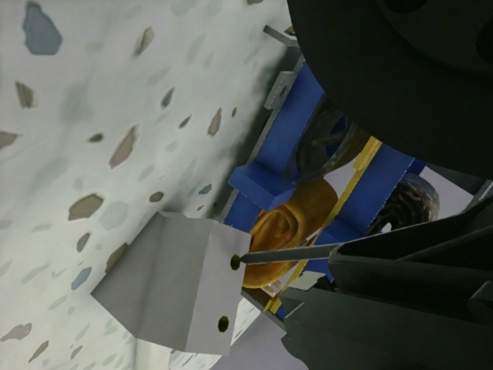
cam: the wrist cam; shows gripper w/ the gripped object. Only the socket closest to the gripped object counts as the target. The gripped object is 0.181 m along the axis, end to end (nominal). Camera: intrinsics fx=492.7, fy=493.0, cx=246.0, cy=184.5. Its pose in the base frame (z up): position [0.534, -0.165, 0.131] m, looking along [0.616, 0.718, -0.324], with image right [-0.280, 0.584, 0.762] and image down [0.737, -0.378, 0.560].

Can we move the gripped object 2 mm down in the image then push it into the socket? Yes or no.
No. Swing the gripped object's tail end 7° down in the image and 16° farther from the camera, pivoting on its leading end. Then make that move, and slide it straight in.

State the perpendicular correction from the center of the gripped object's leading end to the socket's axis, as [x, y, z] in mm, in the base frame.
[1.5, -0.9, 1.2]

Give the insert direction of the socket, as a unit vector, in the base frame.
[0.61, 0.00, -0.79]

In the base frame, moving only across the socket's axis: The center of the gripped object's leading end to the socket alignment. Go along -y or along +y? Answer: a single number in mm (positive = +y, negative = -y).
-1

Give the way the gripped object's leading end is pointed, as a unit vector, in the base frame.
[0.78, 0.17, -0.60]
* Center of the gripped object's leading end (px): (240, 259)
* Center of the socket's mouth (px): (235, 262)
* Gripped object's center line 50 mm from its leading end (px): (297, 254)
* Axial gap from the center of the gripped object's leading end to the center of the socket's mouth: 4 mm
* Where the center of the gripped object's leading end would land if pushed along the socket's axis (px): (235, 258)
